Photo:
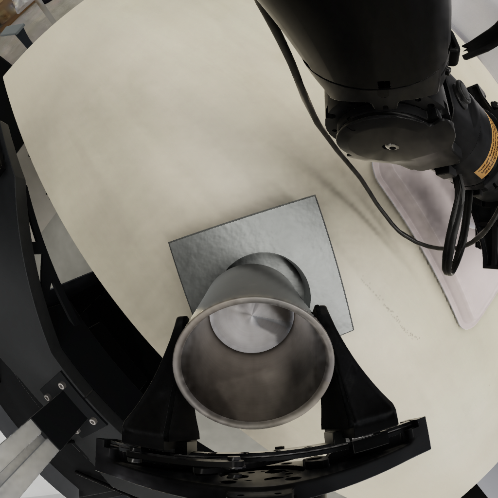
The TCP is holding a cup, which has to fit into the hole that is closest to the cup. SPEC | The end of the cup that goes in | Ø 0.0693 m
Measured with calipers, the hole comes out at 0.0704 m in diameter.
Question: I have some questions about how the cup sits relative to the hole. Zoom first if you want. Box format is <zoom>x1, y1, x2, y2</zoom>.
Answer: <zoom>100, 210, 330, 440</zoom>
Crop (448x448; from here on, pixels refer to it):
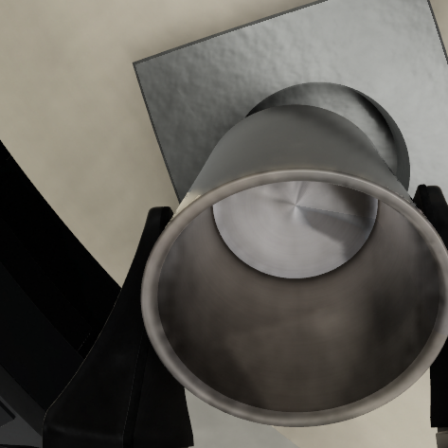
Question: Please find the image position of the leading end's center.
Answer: (295, 197)
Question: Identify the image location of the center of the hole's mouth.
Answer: (318, 176)
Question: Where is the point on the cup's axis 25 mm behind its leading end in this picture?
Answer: (296, 224)
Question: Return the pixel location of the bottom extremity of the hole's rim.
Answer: (317, 263)
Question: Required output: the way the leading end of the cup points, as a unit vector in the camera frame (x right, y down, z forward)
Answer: [0.00, -0.10, 1.00]
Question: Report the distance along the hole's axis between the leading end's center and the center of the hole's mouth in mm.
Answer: Unclear from nearly end-on: probably 0 to 19 mm. A look from the side would help.
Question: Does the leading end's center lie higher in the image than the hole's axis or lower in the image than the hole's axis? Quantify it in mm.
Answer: lower, 7.0 mm
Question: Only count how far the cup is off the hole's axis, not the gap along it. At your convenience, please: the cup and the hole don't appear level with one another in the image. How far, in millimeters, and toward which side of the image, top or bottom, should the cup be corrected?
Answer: Toward the top, 7.0 mm
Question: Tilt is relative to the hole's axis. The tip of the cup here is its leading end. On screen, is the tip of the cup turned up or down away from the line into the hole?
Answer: up
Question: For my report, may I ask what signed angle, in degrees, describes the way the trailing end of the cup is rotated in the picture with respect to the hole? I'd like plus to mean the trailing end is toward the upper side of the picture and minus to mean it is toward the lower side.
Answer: -5.2°
